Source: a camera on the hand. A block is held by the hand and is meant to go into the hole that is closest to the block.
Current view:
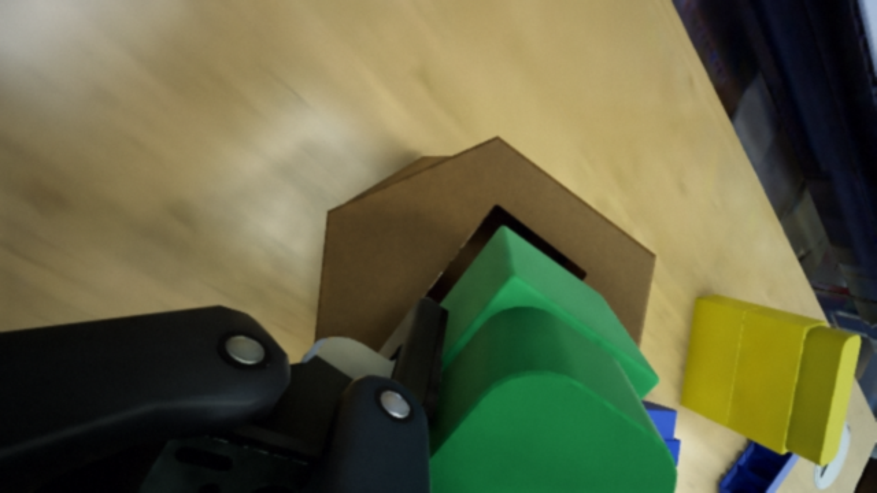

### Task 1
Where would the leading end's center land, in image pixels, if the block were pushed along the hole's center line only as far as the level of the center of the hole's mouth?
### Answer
x=479, y=338
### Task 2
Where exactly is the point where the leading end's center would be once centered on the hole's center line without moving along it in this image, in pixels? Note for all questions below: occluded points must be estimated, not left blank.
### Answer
x=468, y=337
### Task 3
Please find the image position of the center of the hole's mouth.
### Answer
x=471, y=324
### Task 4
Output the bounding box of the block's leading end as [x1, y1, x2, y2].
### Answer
[364, 223, 603, 461]
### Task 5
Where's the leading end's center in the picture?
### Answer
x=476, y=352
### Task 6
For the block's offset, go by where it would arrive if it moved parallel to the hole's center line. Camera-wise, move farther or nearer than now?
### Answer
Nearer
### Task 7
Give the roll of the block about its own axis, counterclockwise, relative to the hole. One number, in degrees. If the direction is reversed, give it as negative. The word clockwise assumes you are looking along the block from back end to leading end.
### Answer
1.1
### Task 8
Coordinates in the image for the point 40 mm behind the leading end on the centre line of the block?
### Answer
x=473, y=463
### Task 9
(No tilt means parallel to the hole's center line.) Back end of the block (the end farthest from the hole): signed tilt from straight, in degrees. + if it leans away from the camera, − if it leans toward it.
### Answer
9.3°
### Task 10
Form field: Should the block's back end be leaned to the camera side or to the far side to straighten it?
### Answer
The back end should be leaned 9.3° to the camera side.
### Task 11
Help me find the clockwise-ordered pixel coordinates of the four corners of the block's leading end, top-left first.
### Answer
x=502, y=223, x=603, y=296, x=455, y=461, x=364, y=401
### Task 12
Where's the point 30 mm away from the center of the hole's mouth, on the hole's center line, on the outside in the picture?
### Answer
x=462, y=359
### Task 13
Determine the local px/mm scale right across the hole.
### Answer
3.5
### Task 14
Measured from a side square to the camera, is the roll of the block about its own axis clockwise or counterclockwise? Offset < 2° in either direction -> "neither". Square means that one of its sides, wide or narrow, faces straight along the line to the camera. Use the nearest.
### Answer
Clockwise
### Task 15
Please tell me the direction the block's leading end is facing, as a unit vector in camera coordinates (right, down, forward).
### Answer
[0.10, -0.26, 0.96]
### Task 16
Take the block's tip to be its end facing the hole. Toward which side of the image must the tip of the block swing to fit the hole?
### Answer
Right
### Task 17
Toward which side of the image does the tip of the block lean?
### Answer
Left
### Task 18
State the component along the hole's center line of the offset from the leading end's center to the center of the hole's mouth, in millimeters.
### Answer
13 mm
